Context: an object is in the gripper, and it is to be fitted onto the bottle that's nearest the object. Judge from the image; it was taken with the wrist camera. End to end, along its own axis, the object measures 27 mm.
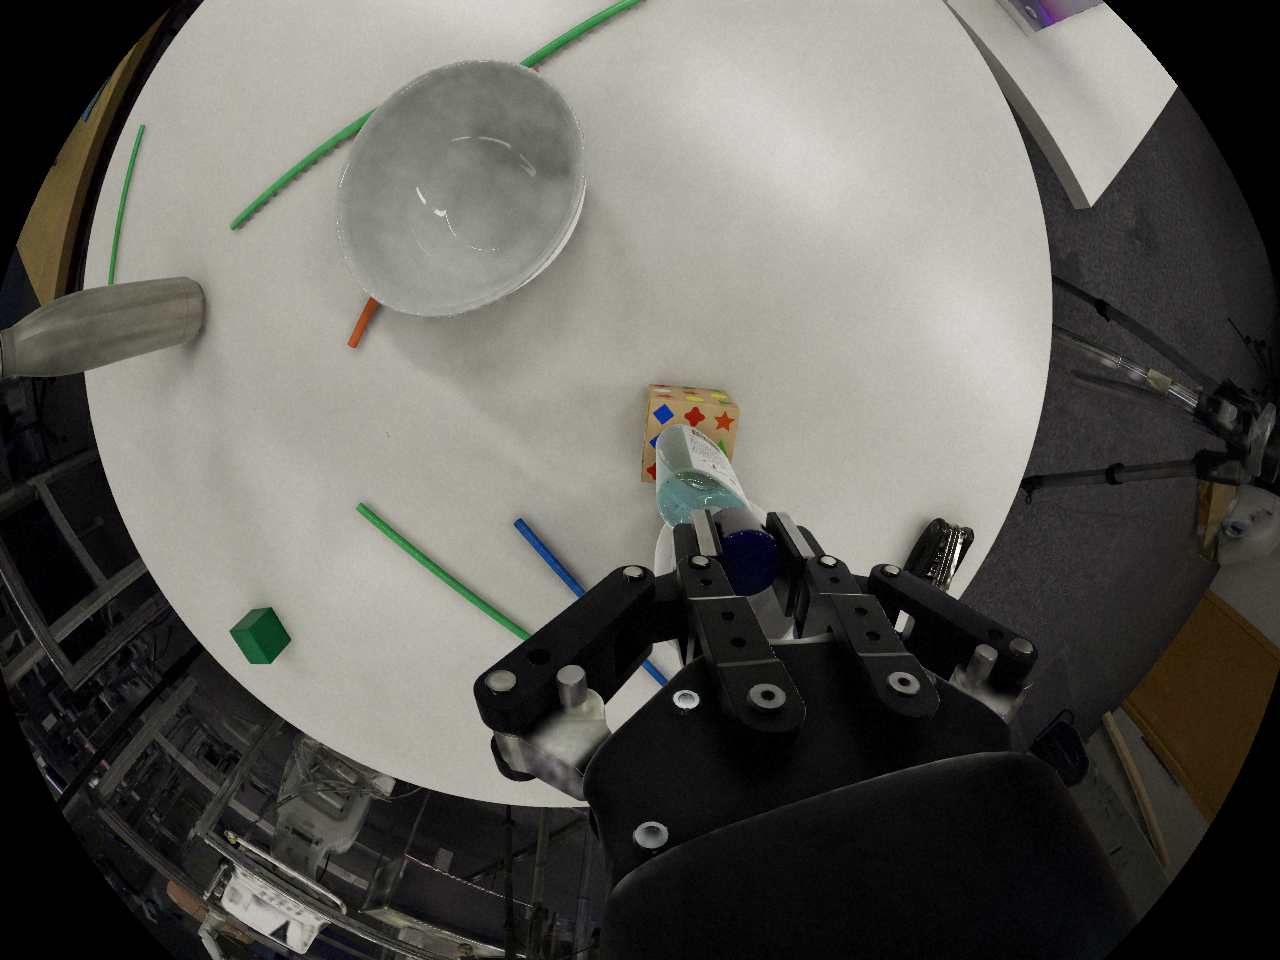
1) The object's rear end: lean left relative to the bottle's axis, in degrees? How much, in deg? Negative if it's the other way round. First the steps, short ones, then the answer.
Leading end at (732, 536)
20 mm back along its center line: (743, 557)
If it were straight, that would be at (741, 563)
The difference has a component of 2.8 px right
At about 2.92 px/mm, that's 2.8 / 2.92 = 1.0 mm
Its rear end leans asin(1.0 / 20) = 3° that way, so its leading end points left
Answer: -3
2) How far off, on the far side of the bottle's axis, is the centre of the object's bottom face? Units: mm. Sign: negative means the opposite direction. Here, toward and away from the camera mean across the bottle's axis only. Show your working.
Leading end at (732, 536), bottle at (709, 522)
Gap along the axis ≈ 19.1 mm
Pushed straight on, it lands at (725, 515)
Its miss has a component of 2.3 px toward the camera
Scale that way ≈ 2.13 px/mm
Offset = 2.3 / 2.13 = 1.1 mm
Answer: -1.1
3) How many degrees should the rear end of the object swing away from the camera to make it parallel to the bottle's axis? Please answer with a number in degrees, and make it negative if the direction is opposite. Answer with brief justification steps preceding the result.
If it were straight, the object would be seen about 29° from end-on
It's seen about 24° from end-on
Its rear end leans 29 - 24 = 5° toward the camera, so its leading end points away from the camera
Answer: 5
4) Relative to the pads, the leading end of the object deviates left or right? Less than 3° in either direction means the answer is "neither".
neither
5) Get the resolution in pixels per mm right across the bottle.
2.4
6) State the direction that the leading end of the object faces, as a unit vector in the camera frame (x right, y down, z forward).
[0.01, -0.24, 0.97]
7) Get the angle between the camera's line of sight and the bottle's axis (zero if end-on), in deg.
27°
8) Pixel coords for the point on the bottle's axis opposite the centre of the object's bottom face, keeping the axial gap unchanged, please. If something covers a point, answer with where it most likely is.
(715, 544)
